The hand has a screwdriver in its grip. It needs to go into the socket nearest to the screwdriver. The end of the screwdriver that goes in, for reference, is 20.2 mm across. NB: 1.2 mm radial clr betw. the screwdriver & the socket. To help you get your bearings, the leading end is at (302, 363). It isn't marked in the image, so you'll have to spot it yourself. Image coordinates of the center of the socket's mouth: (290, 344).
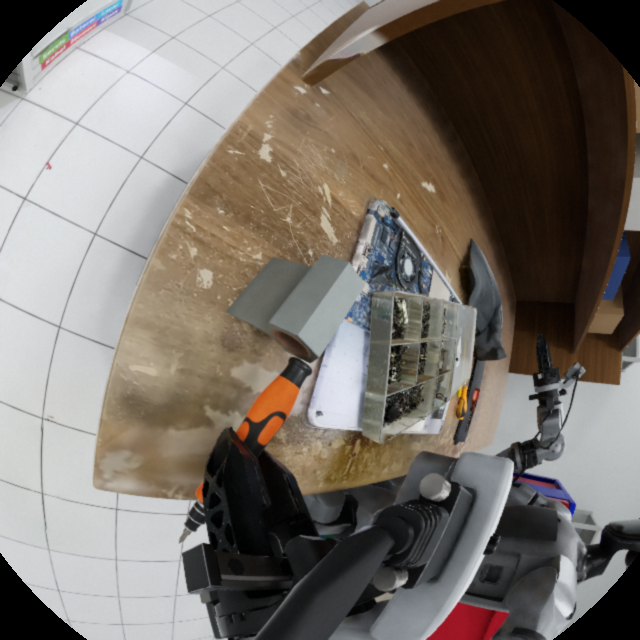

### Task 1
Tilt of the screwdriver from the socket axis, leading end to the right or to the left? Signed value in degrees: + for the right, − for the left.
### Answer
+0.2
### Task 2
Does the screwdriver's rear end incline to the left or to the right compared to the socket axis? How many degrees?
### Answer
Left, 0.2°
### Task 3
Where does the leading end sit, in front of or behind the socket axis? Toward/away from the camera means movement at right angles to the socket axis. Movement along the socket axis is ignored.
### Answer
Behind
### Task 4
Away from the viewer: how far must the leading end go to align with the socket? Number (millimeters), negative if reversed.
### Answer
-10.2
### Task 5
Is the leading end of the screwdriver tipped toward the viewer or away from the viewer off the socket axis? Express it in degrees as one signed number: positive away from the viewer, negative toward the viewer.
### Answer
-1.0
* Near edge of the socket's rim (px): (293, 338)
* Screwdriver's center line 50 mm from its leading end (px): (253, 435)
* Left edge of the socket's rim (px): (274, 332)
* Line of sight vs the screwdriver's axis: 75.7°
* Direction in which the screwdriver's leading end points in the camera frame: [0.52, -0.75, 0.40]
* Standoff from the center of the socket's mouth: 2.3 mm
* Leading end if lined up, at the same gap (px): (288, 347)
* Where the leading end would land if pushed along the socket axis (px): (304, 359)
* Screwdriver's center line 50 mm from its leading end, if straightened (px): (254, 435)
